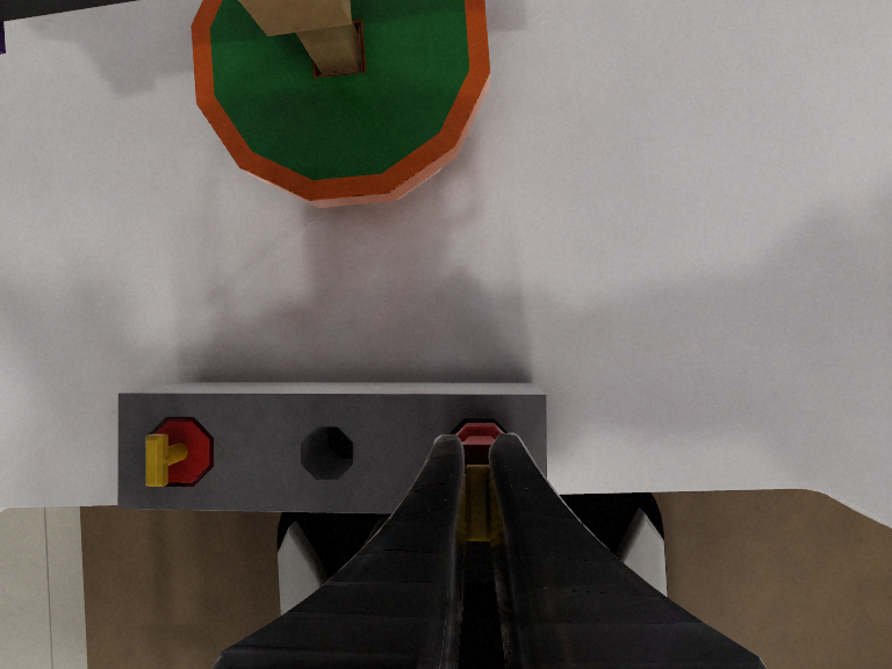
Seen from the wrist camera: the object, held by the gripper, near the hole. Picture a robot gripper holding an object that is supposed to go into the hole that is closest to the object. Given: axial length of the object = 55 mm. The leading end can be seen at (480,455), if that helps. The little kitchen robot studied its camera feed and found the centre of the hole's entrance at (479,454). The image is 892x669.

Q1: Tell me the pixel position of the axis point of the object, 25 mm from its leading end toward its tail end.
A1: (480,473)

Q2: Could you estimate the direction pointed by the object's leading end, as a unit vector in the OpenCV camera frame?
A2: [0.07, 0.04, 1.00]

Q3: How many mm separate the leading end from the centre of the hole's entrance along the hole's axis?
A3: Can't tell exactly from nearly end-on: roughly 0 to 17 mm. A look from the side would settle it.

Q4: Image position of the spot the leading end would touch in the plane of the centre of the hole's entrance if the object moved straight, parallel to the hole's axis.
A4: (480,453)

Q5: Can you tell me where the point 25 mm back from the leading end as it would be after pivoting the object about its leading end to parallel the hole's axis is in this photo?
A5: (480,476)

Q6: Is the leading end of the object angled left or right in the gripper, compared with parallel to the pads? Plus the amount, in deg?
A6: 1.1 deg right

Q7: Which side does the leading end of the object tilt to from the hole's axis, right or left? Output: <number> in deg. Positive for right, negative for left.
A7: 0.4

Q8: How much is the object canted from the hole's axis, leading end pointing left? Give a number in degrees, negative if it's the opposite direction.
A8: -0.4

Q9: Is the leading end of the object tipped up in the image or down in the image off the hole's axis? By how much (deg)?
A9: 1.5 deg down
